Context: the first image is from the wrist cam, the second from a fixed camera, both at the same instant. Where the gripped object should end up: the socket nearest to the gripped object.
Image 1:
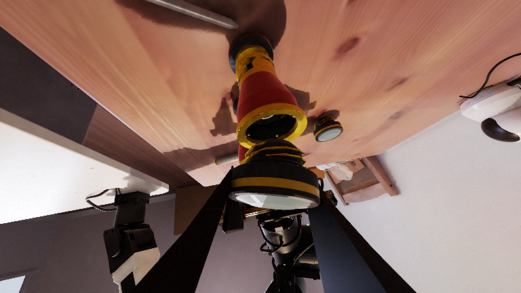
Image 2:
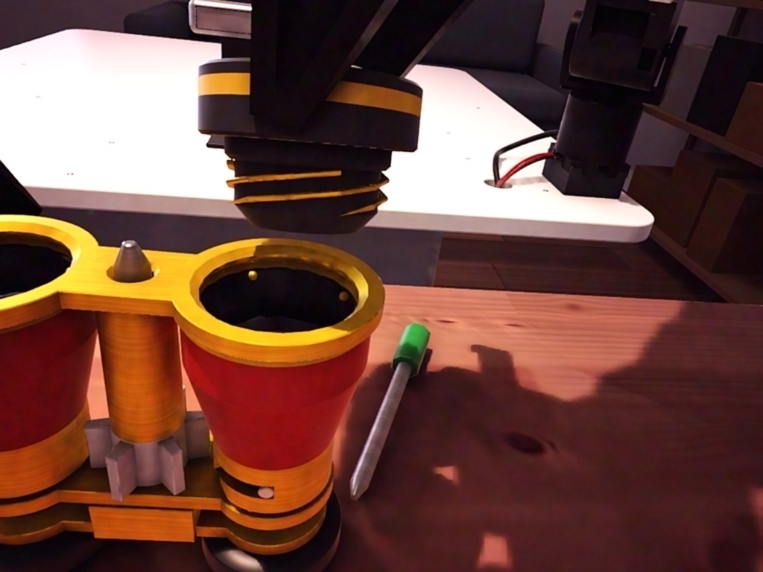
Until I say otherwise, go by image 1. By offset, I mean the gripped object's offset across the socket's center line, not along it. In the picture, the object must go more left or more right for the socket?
More right
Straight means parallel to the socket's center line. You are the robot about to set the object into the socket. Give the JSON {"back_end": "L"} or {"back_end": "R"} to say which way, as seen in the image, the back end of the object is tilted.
{"back_end": "L"}
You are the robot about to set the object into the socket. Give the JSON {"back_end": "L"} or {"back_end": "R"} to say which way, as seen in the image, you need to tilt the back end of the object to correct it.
{"back_end": "R"}
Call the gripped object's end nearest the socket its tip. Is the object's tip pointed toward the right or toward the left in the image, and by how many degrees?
Toward the right, 16°
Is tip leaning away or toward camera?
away
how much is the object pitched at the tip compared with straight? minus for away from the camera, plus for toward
-4°
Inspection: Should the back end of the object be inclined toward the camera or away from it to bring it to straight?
The back end should be inclined 4° away from the camera.
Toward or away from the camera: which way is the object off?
Toward the camera
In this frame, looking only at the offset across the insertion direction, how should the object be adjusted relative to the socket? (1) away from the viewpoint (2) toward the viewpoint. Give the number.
1
